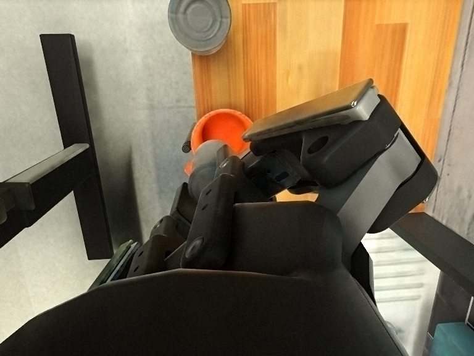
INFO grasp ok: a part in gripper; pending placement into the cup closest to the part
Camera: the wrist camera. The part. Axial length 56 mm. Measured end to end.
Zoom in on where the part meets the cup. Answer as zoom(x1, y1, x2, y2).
zoom(130, 80, 270, 220)
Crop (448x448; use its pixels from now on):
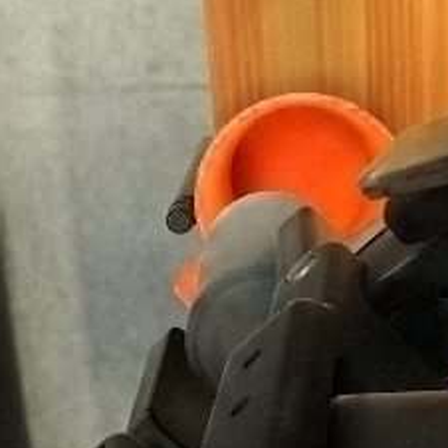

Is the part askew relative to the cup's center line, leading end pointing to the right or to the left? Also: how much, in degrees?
Right, 1°

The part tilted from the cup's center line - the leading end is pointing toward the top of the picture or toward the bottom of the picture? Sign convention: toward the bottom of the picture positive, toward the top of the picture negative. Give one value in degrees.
0

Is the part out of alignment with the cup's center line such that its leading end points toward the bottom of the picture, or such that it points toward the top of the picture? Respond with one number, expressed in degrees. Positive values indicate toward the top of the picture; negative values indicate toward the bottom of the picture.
0

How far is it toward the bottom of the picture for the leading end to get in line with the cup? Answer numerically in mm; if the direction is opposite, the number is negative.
1

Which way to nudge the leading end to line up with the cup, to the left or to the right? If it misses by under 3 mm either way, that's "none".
Right

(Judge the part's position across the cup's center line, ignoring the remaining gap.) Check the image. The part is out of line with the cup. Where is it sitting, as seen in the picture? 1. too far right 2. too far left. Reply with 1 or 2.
2
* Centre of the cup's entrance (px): (304, 204)
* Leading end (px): (270, 254)
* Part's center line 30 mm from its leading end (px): (270, 300)
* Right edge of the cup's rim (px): (407, 202)
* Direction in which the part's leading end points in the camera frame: [-0.06, -0.34, 0.94]

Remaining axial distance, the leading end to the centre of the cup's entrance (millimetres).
Hard to tell when looking along the axis: probably 45 to 72 mm. A look from the side would help.
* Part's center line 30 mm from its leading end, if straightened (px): (271, 298)
